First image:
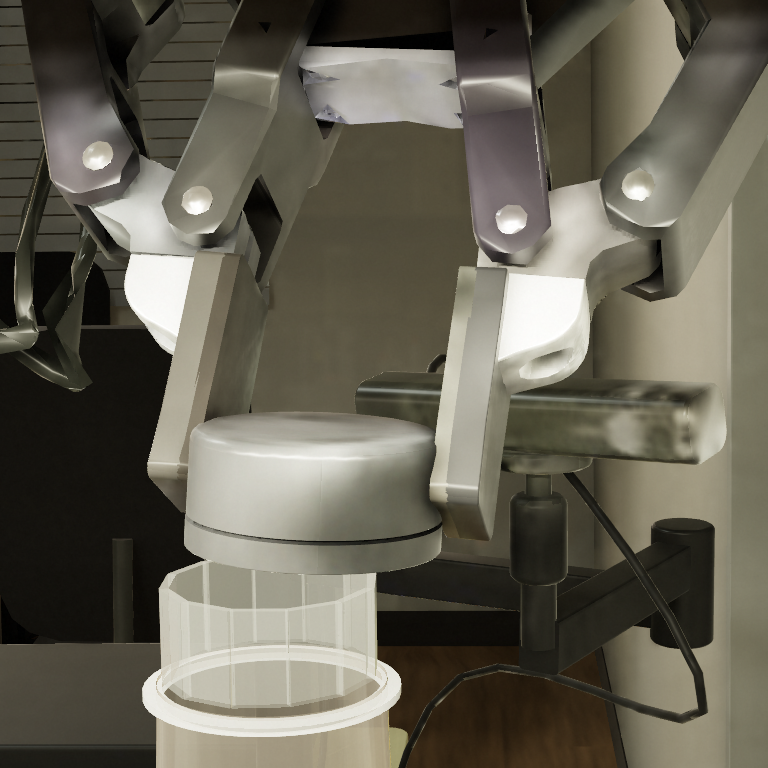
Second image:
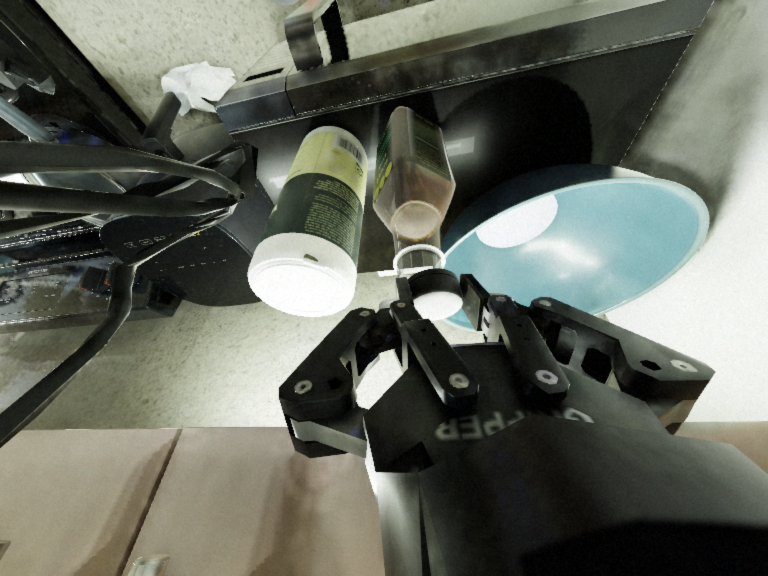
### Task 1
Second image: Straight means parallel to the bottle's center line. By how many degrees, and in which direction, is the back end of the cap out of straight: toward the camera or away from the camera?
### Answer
2°, toward the camera
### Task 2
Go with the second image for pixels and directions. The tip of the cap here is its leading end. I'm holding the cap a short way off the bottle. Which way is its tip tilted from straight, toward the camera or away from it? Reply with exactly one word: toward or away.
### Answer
away
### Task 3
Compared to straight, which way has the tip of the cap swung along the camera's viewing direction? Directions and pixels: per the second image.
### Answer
Away from the camera
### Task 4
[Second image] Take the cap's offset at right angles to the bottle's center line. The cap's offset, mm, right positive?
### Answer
6.8 mm
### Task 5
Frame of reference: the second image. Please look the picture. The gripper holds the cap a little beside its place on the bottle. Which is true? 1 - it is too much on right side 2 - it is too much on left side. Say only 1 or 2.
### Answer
1
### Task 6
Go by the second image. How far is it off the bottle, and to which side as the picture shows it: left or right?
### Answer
6.8 mm to the right
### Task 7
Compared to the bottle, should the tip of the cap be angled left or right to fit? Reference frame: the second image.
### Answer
Right.
